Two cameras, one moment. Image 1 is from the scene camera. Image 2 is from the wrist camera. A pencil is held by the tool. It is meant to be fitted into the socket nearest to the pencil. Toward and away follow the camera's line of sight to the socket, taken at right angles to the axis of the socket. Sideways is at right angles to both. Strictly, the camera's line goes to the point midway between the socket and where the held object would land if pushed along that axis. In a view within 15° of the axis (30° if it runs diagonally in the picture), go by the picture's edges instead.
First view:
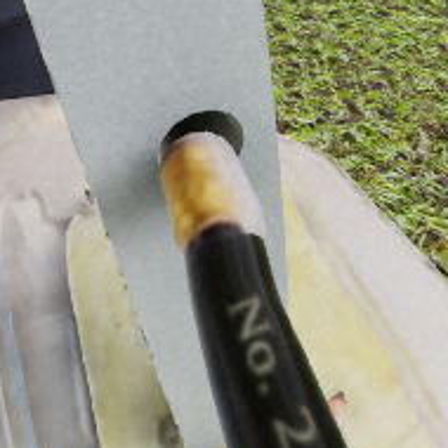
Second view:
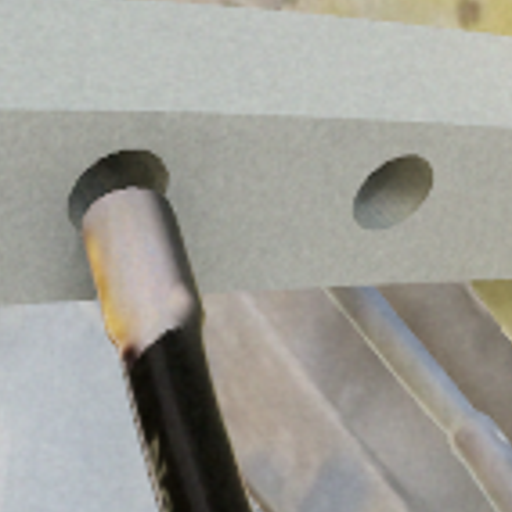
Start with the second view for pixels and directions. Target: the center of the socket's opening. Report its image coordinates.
(118, 194)

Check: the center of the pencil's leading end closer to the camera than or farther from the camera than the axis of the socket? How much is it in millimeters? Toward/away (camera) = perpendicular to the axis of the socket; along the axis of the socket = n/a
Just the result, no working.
Farther, 2 mm

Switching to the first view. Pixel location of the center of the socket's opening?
(201, 149)

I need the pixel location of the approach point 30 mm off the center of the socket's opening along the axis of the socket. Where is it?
(289, 291)

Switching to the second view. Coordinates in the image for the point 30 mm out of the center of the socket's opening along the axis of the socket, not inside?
(227, 350)

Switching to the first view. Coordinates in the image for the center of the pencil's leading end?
(196, 166)

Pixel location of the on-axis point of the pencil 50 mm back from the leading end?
(308, 439)

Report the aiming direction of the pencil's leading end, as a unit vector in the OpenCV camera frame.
[-0.08, -0.42, 0.91]

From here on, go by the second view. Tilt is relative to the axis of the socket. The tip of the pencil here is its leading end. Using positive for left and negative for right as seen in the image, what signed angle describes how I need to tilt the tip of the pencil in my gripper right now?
12°

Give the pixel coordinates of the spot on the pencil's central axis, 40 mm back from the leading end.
(207, 469)

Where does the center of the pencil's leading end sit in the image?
(126, 217)

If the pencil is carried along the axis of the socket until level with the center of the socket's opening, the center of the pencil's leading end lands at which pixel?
(118, 206)

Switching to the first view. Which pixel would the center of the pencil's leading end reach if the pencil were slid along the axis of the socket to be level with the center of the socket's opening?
(190, 156)

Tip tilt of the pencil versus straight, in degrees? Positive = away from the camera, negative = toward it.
+12°

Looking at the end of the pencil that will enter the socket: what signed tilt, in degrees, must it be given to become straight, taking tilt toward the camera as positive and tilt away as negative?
12°
